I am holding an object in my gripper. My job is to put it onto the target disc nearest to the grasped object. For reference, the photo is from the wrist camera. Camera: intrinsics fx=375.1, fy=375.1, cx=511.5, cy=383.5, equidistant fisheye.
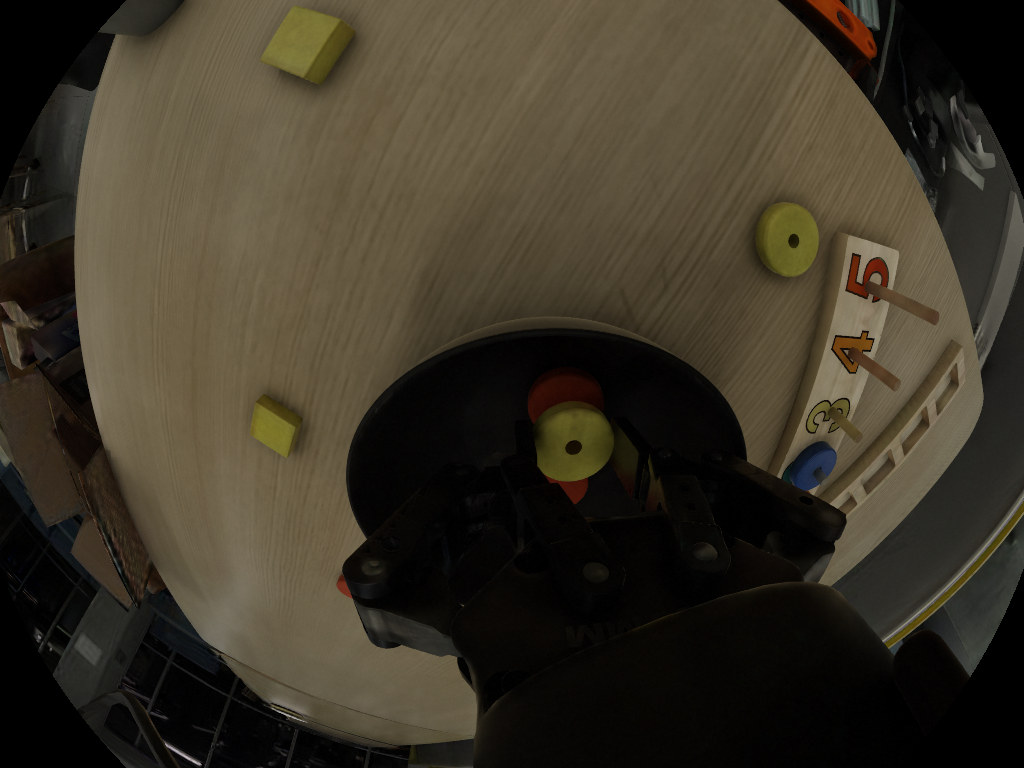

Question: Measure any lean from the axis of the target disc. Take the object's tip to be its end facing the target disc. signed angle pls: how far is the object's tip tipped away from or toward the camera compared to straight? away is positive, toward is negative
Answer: +7°
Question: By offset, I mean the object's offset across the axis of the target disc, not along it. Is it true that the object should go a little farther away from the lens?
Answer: No
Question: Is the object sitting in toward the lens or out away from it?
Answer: out
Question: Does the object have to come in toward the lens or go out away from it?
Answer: in
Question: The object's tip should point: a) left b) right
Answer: b
